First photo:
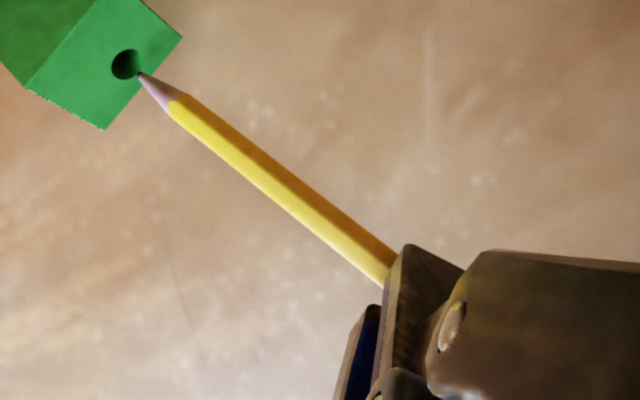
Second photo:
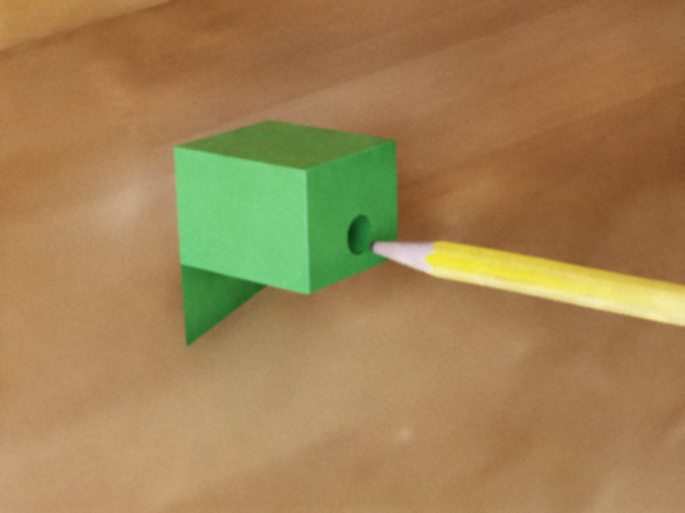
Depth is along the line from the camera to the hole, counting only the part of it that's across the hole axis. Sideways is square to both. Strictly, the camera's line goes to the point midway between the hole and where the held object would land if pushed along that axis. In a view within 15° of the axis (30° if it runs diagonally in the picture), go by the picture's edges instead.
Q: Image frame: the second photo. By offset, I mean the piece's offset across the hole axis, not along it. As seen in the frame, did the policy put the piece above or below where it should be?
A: Below
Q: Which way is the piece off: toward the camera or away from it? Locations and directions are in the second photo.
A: Away from the camera, 0.8 mm.
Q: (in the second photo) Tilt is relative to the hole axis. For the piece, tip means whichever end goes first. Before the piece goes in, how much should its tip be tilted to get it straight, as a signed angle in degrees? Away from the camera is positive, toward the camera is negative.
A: +4°
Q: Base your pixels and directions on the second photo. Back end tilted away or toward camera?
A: away
